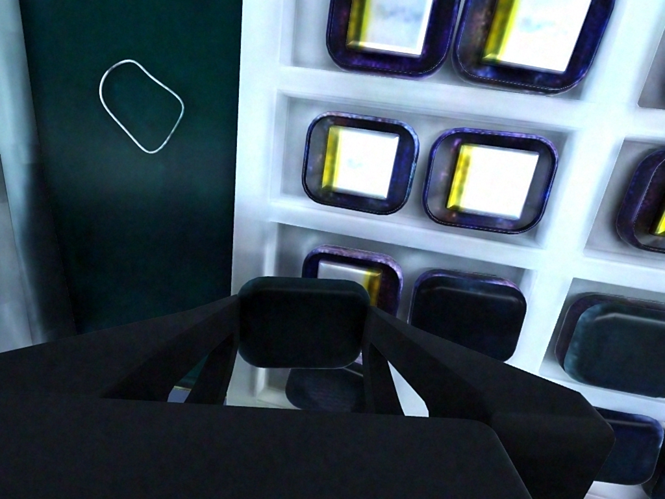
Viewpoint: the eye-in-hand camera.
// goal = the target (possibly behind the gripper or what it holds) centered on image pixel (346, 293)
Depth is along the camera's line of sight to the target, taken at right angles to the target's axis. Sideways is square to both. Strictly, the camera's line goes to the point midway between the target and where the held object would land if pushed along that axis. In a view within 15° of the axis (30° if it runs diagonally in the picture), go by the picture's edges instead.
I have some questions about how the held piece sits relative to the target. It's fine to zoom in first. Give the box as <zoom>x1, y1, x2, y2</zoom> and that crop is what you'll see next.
<zoom>150, 180, 400, 430</zoom>
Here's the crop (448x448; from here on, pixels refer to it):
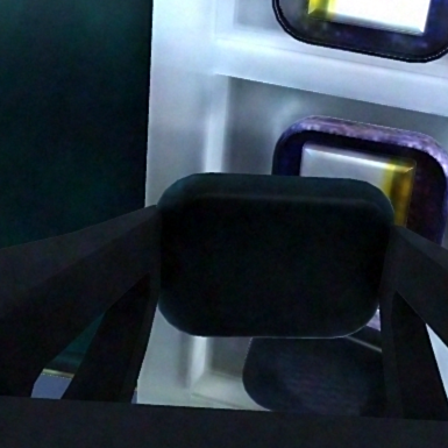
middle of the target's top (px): (351, 203)
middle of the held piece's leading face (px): (274, 258)
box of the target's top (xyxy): [291, 144, 416, 260]
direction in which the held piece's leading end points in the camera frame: [-0.10, -0.42, 0.90]
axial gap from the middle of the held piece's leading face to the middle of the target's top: 38 mm
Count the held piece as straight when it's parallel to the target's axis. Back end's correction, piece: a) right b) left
b
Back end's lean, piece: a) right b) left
a
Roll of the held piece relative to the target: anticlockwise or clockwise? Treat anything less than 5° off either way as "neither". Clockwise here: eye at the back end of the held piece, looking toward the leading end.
neither
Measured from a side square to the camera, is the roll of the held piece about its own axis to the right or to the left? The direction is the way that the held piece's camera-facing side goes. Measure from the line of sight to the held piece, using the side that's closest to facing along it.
right
